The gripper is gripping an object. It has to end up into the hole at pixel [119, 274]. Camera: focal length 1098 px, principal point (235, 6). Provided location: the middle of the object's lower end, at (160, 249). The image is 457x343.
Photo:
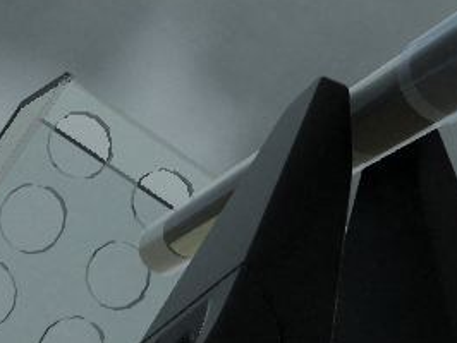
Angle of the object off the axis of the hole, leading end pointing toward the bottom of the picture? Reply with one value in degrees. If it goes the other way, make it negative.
13
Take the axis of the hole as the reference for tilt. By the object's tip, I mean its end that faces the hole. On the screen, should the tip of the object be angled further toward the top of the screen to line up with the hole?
Yes
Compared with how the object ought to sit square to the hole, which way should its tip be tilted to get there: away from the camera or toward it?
Away from the camera
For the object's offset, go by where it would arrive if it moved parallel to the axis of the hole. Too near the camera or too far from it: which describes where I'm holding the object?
Too far from it.
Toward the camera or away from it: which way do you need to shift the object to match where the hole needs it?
Toward
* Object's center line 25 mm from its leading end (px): (217, 214)
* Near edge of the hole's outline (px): (87, 273)
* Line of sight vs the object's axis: 25°
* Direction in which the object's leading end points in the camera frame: [-0.42, 0.41, 0.81]
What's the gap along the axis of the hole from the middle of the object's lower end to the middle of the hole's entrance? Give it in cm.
Can't tell exactly from nearly end-on: probably 0.00 to 1.50 cm. A look from the side would help.
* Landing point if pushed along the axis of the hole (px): (152, 250)
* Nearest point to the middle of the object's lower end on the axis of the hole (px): (126, 275)
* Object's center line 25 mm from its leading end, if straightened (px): (204, 249)
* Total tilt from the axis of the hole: 14°
